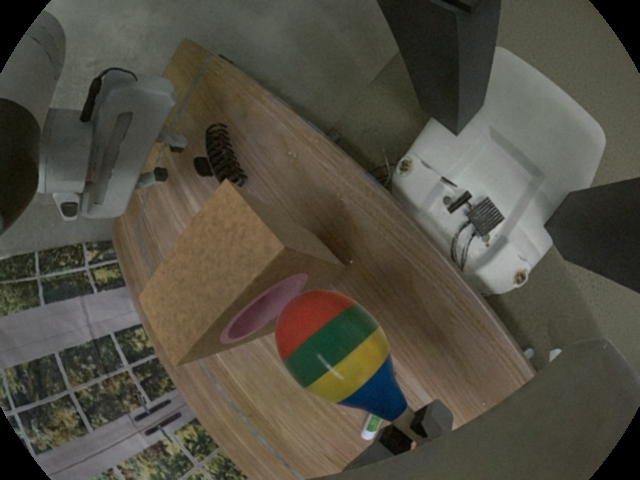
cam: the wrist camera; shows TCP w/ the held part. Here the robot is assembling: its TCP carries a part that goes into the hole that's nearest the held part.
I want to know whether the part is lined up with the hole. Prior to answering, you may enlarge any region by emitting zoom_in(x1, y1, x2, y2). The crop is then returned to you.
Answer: zoom_in(170, 210, 440, 480)
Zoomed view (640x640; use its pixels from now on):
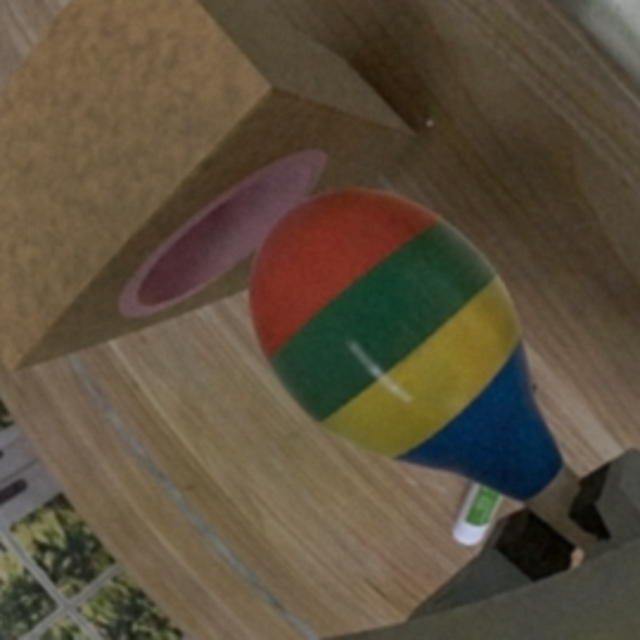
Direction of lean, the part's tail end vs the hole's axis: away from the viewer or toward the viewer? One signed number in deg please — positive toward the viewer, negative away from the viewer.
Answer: 4
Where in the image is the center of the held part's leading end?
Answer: [286, 214]
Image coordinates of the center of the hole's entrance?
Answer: [227, 239]
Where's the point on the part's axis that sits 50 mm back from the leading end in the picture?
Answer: [422, 363]
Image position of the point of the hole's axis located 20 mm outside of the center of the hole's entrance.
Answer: [272, 294]
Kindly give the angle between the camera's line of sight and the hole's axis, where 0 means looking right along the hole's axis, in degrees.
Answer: 76 deg
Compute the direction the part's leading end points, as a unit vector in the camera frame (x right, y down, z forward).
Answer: [-0.66, -0.65, 0.37]
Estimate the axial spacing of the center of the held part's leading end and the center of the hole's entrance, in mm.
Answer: 8.6 mm
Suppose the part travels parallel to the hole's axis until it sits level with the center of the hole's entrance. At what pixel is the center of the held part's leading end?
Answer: [265, 189]
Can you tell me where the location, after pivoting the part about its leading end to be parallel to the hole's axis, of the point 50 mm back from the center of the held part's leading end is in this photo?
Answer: [421, 362]
